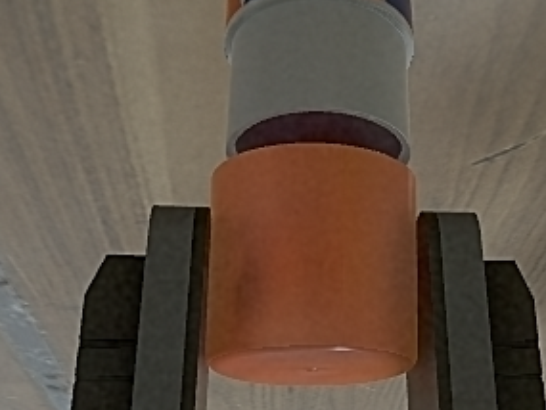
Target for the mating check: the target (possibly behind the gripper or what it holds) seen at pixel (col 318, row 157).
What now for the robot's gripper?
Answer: Swing the held part's back end 6 deg to the near side, pivoting on its leading end. Shift the held part 1 mm right. Then slide it straight on.
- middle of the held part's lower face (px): (314, 183)
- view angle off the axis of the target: 61 deg
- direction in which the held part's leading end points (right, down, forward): [-0.02, -0.94, 0.35]
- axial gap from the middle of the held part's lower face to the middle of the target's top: 4 mm
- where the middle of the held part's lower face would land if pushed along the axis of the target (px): (314, 158)
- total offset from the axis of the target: 1 mm
